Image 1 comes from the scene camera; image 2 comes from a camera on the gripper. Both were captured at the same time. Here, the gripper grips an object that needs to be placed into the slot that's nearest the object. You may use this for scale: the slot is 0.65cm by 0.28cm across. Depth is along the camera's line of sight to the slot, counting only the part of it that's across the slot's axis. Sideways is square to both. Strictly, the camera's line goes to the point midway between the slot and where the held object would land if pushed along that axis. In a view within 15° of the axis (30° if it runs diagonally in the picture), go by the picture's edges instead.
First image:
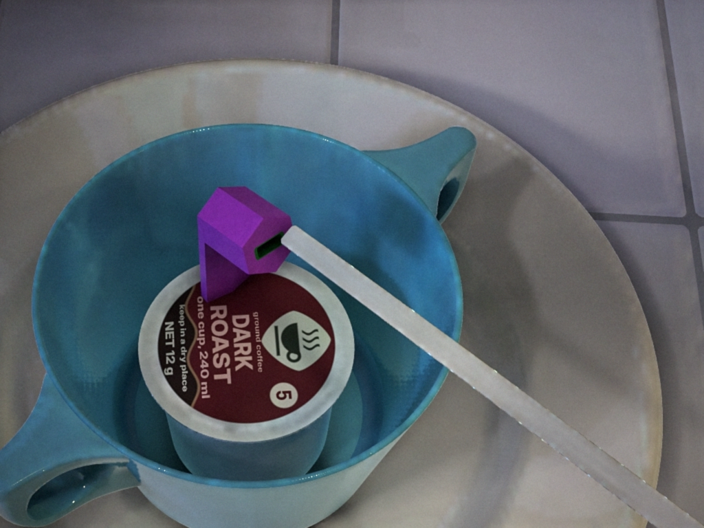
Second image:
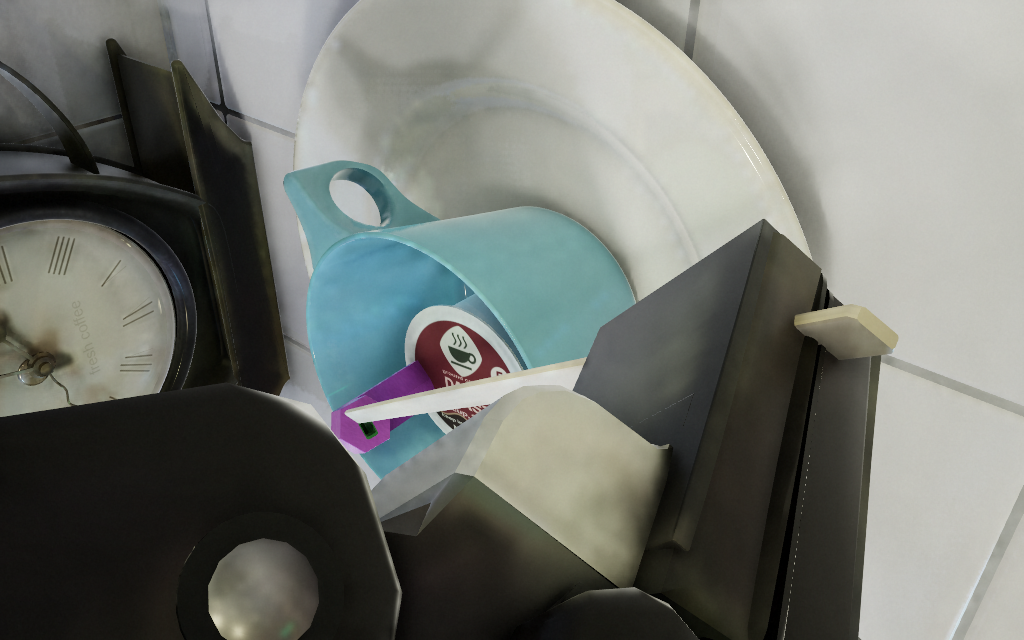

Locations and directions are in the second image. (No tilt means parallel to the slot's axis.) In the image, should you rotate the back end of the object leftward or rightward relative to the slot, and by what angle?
Leftward, 2°
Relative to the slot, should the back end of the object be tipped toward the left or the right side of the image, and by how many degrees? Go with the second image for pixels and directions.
Toward the left side, 2 degrees
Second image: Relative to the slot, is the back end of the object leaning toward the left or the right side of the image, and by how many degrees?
Toward the right side, 2 degrees
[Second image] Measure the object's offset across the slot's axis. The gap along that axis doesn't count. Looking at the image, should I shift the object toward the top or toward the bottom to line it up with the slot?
Shift it toward the bottom of the image.
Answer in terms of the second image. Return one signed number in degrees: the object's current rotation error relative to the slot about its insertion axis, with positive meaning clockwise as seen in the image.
-27
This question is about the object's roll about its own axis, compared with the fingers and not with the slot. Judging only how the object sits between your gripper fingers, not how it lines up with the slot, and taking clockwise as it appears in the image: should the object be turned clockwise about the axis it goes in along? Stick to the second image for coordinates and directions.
Yes
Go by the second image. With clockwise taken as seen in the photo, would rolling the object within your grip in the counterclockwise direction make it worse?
Yes
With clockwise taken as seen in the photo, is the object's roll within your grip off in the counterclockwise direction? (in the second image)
Yes
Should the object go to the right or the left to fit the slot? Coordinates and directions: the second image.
It should go to the right.
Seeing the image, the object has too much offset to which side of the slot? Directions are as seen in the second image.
The left
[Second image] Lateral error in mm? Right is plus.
-3.9 mm
